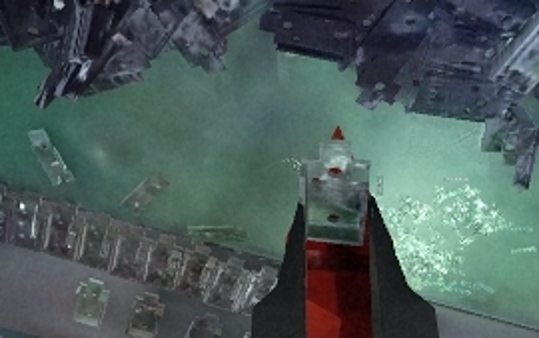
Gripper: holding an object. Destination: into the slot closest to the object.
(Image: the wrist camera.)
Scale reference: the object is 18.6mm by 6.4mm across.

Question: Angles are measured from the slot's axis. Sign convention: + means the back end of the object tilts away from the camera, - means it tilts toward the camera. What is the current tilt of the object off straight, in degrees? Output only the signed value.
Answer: -10
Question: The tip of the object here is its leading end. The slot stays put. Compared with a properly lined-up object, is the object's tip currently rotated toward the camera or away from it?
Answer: The tip is rotated 10° away from the camera.
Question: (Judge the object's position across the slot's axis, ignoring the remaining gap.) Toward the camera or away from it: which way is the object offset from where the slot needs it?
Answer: Away
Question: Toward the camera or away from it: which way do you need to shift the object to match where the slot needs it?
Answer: Toward
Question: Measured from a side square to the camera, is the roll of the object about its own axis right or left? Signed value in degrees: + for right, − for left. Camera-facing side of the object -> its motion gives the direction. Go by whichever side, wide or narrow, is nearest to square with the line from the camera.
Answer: -4
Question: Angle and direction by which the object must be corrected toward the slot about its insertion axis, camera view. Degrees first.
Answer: 5° counterclockwise
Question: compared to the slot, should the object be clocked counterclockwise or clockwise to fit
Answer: counterclockwise
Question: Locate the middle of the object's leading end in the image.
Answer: (333, 234)
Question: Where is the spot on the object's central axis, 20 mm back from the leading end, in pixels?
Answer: (334, 192)
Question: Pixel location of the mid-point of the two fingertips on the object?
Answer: (333, 197)
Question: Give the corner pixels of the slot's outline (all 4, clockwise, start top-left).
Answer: (308, 250), (371, 253), (373, 273), (307, 270)
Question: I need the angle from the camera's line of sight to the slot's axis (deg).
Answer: 42
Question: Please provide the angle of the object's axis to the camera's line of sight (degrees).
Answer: 35
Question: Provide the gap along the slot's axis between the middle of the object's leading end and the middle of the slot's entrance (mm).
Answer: 9
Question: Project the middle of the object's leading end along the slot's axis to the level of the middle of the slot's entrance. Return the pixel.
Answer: (332, 254)
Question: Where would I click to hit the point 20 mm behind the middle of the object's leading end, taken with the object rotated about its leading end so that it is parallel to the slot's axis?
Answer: (334, 183)
